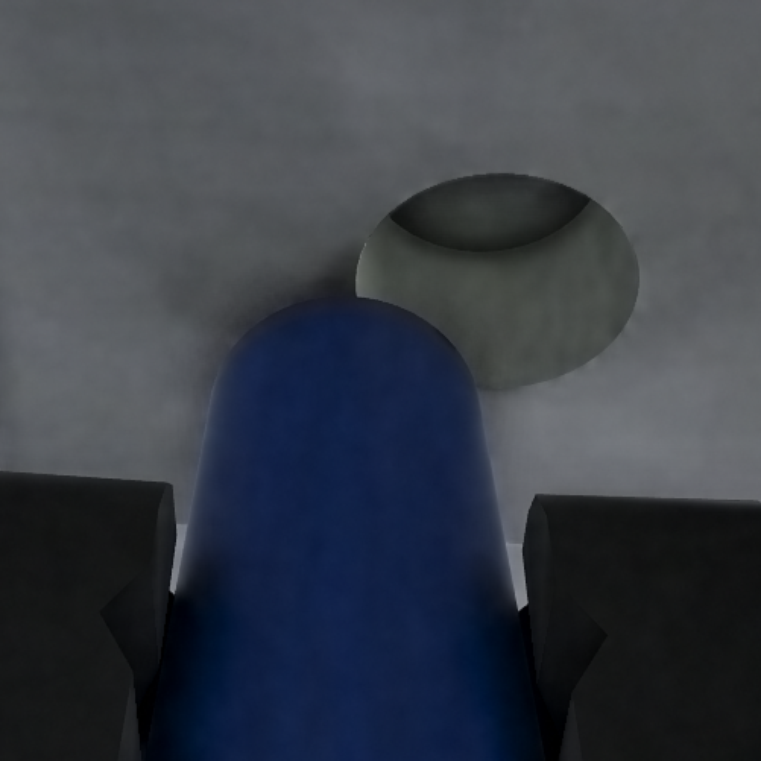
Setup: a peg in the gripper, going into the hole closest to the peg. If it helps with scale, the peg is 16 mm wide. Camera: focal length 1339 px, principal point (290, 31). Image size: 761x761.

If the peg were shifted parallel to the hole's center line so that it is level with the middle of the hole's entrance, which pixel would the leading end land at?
(347, 346)

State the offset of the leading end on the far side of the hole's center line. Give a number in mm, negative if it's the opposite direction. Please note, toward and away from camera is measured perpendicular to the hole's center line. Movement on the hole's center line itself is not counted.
4.8

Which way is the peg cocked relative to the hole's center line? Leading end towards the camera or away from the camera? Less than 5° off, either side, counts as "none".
Away

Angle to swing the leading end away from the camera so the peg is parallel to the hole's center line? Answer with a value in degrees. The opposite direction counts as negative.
-15

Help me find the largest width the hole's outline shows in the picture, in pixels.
281 px

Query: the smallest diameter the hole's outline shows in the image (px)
211 px

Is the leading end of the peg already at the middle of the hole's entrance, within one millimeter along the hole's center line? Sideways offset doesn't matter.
No

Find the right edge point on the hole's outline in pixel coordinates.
(638, 286)

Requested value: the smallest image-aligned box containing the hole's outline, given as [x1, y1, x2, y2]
[356, 175, 637, 388]

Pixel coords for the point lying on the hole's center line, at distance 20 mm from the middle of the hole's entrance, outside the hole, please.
(524, 569)

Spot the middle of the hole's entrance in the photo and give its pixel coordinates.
(496, 287)

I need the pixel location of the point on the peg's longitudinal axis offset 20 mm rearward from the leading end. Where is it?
(344, 656)

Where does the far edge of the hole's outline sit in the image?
(495, 388)

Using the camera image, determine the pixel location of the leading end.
(344, 415)

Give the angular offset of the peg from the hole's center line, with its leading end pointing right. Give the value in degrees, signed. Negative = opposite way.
-2

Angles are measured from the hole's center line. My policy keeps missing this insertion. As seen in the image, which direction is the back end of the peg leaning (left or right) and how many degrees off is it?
Right, 2 degrees

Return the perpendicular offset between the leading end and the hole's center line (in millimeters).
10.4 mm
